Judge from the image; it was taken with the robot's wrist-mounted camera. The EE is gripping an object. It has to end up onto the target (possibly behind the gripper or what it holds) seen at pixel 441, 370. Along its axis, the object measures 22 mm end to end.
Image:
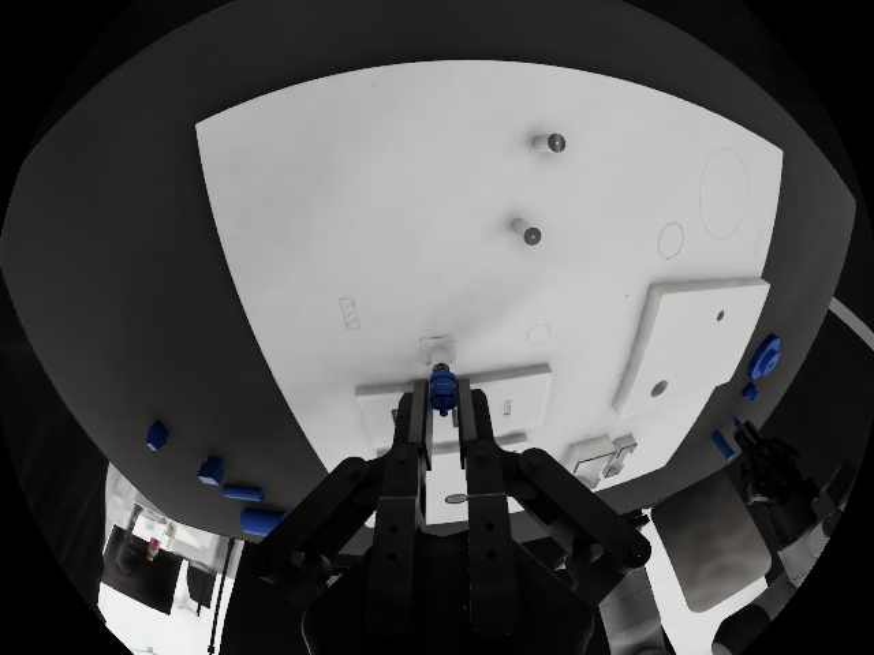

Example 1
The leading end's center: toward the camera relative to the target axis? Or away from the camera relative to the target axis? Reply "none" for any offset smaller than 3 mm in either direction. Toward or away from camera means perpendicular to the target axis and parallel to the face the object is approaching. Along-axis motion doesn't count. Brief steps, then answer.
Leading end at (442, 379), target at (441, 370)
Gap along the axis ≈ 1.6 mm
Pushed straight on, it lands at (442, 377)
Its miss has a component of 7.5 px away from the camera
Scale that way ≈ 1.5 px/mm
Offset = 7.5 / 1.5 = 5.0 mm
Answer: away

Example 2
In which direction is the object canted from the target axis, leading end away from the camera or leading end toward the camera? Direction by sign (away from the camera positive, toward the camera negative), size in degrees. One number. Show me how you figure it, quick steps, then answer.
If it were straight, the object would be seen about 42° from end-on
It's seen about 46° from end-on
Its tail end leans 46 - 42 = 4° away from the camera, so its leading end points toward the camera
Answer: -4

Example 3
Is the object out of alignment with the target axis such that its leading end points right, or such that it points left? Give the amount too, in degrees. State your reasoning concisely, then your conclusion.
Leading end at (442, 379)
20 mm back along its center line: (443, 411)
If it were straight, that would be at (446, 409)
The difference has a component of 3.8 px left
At about 2.21 px/mm, that's 3.8 / 2.21 = 1.7 mm
Its tail end leans asin(1.7 / 20) = 5° that way, so its leading end points right
Answer: 5 deg right
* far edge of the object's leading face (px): (444, 389)
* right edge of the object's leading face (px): (457, 378)
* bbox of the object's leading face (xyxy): [428, 369, 457, 389]
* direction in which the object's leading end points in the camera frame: [0.00, -0.59, 0.81]
